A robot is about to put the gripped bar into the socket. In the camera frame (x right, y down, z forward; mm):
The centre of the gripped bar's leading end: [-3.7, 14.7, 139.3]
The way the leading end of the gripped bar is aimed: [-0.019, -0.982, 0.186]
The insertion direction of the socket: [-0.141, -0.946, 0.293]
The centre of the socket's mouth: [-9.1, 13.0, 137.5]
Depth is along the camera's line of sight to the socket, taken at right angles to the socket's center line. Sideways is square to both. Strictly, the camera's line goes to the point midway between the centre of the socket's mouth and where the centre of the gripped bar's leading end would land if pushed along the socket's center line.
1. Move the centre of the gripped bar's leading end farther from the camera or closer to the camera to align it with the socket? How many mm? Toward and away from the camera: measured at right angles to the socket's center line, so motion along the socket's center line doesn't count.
2.1 mm closer
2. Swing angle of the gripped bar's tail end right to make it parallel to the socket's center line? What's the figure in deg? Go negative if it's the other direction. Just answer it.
7
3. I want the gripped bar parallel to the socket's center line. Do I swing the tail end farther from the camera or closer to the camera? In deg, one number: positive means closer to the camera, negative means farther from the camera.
7
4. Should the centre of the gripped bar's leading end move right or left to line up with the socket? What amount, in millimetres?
5.2 mm left
